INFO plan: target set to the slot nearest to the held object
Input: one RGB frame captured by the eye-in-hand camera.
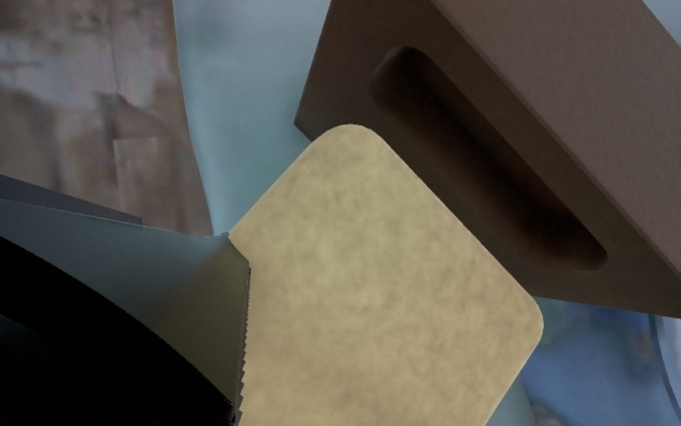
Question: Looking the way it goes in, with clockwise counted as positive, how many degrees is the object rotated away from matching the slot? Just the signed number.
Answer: +8.0
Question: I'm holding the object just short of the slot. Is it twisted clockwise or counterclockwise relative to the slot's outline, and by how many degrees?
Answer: Clockwise, 8.0 degrees.
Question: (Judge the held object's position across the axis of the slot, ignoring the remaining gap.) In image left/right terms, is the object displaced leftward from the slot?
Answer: No
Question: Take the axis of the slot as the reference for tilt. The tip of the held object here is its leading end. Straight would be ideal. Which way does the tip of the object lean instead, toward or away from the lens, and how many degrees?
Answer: Toward the lens, 4.3°
